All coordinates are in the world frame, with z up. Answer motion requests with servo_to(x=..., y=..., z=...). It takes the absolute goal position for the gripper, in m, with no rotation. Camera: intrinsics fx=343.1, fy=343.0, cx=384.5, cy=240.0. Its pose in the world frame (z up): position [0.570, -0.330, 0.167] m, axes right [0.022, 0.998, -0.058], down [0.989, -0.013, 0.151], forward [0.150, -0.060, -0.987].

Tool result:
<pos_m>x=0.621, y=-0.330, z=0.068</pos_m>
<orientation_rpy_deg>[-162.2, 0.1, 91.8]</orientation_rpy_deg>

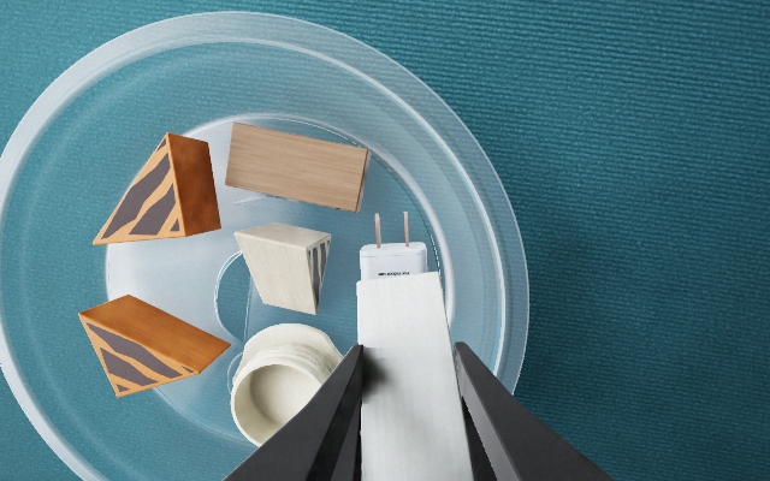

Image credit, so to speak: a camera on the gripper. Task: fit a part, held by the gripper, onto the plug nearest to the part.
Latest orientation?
[-162.2, 0.1, 91.8]
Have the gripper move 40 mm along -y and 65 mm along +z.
servo_to(x=0.621, y=-0.370, z=0.133)
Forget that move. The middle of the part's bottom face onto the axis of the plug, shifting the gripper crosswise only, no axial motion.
servo_to(x=0.619, y=-0.335, z=0.068)
